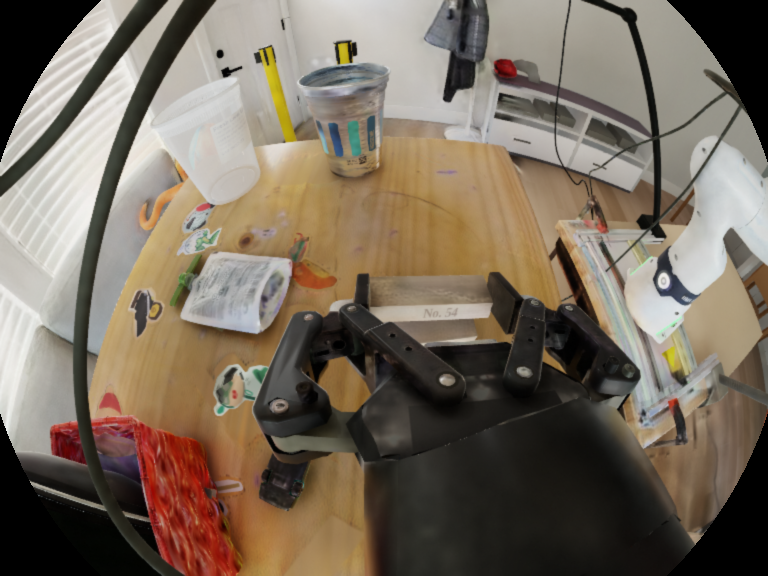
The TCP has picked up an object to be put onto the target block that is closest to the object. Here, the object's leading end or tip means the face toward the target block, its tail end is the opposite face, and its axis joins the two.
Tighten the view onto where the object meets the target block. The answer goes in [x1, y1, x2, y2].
[330, 240, 520, 430]
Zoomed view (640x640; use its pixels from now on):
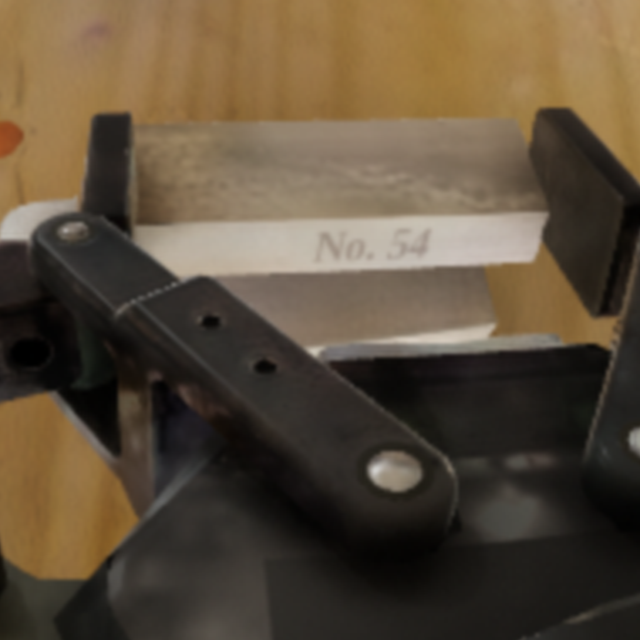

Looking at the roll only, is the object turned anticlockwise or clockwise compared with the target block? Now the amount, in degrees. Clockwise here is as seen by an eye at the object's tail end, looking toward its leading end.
clockwise, 3 degrees

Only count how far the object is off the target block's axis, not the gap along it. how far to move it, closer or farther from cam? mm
closer, 7.9 mm

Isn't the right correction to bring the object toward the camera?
Yes

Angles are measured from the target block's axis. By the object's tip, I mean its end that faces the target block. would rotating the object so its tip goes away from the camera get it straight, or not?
yes
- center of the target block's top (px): (307, 291)
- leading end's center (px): (329, 220)
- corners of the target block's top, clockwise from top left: (114, 252), (473, 214), (500, 326), (122, 370)
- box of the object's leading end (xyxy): [126, 168, 533, 278]
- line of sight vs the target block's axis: 23 degrees
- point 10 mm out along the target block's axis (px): (312, 270)
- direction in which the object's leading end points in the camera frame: [-0.02, 0.70, 0.71]
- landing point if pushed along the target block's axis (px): (321, 257)
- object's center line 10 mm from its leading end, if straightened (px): (335, 195)
